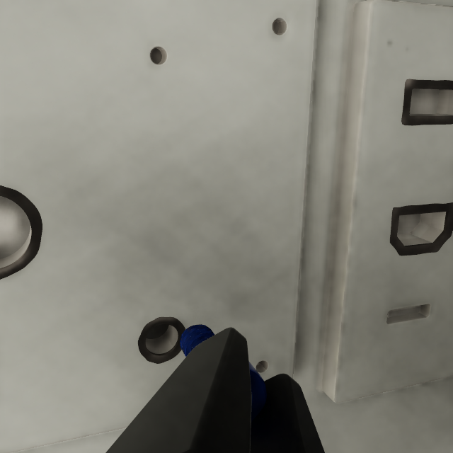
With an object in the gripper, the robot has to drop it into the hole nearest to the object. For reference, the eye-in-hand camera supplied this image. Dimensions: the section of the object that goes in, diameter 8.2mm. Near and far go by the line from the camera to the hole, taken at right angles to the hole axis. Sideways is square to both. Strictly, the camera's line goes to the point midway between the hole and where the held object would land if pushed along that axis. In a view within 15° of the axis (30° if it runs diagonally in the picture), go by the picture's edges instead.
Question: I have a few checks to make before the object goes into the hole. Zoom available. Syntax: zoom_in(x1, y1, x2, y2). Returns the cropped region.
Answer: zoom_in(100, 250, 240, 390)
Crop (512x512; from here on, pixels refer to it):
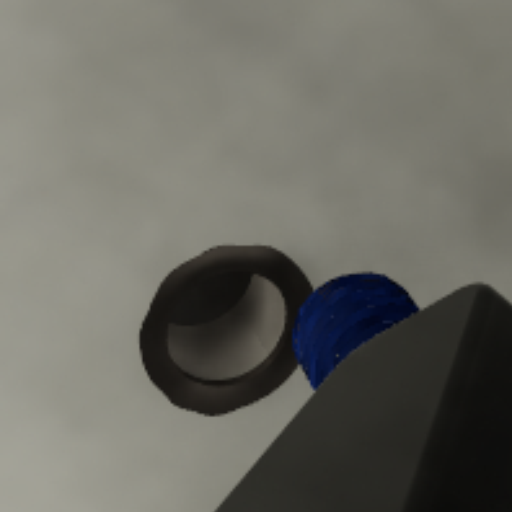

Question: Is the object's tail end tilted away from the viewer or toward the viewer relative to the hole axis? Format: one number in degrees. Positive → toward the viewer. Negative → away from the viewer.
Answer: 6

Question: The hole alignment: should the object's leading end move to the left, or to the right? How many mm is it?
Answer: left, 7.0 mm

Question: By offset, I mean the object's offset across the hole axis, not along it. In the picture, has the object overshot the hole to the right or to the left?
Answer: It has overshot to the right.

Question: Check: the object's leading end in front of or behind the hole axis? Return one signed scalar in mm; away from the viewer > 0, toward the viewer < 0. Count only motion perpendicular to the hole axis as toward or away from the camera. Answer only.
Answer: -2.5
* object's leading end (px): (354, 328)
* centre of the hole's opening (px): (228, 329)
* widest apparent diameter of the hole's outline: 129 px
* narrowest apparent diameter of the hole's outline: 108 px
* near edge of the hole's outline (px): (198, 282)
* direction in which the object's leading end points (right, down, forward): [-0.31, -0.19, 0.93]

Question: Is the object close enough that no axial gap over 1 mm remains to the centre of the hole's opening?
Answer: no
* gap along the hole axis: 12.5 mm
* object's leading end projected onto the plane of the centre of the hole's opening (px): (297, 247)
